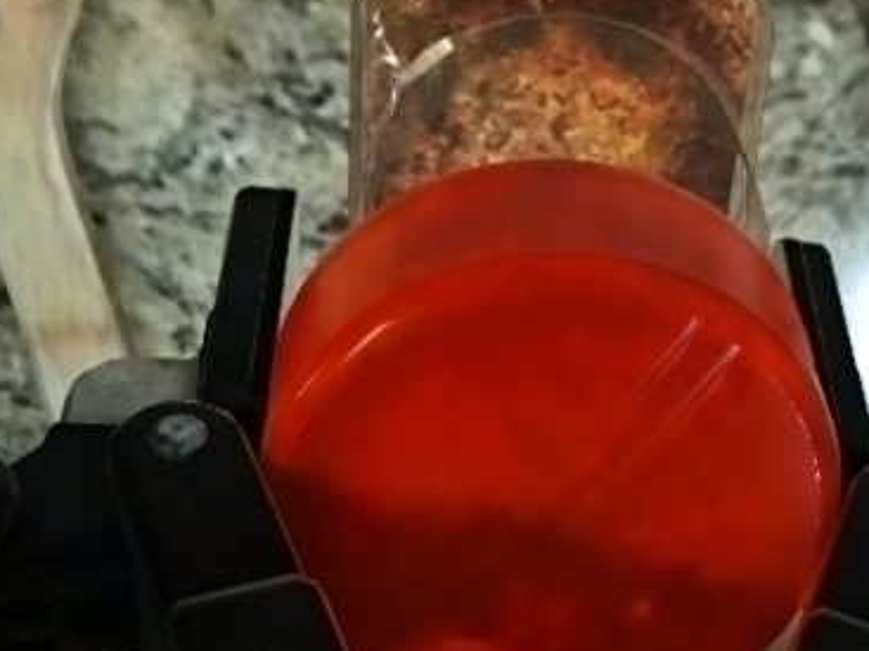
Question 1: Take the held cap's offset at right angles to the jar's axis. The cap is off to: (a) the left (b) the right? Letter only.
a
